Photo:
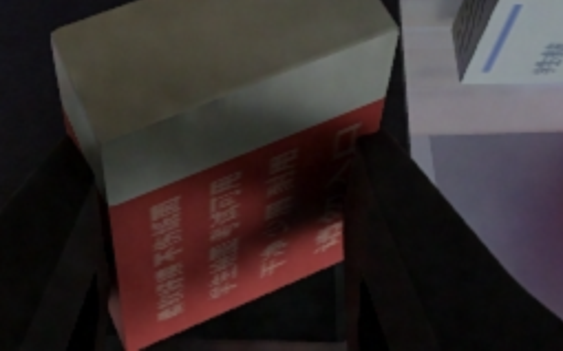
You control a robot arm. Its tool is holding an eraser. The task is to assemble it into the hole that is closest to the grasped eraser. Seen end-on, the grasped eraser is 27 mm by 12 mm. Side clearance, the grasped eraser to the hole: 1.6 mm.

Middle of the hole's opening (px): [213, 270]
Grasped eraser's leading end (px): [220, 258]
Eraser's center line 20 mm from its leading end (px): [222, 169]
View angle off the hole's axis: 17 degrees
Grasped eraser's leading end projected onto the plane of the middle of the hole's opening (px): [220, 269]
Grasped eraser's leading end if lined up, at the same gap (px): [213, 259]

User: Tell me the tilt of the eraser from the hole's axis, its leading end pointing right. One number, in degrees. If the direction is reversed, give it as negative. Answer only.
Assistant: 1

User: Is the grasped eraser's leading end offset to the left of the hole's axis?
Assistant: No

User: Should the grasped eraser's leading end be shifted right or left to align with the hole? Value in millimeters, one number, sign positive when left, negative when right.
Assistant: 1

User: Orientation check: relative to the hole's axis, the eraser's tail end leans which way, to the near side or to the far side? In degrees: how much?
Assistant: Far side, 7 degrees

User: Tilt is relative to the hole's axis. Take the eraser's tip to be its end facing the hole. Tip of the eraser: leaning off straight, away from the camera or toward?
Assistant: Toward

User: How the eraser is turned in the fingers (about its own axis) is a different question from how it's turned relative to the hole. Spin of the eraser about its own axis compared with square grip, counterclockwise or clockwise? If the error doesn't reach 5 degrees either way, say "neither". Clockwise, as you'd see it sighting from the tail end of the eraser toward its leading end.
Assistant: Counterclockwise

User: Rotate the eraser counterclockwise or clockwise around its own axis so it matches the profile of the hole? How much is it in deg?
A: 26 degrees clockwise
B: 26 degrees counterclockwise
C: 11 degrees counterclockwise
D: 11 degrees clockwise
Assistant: A

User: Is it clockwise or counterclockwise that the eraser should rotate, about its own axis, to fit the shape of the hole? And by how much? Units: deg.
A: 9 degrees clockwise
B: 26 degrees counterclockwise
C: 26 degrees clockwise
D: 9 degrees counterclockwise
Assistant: C
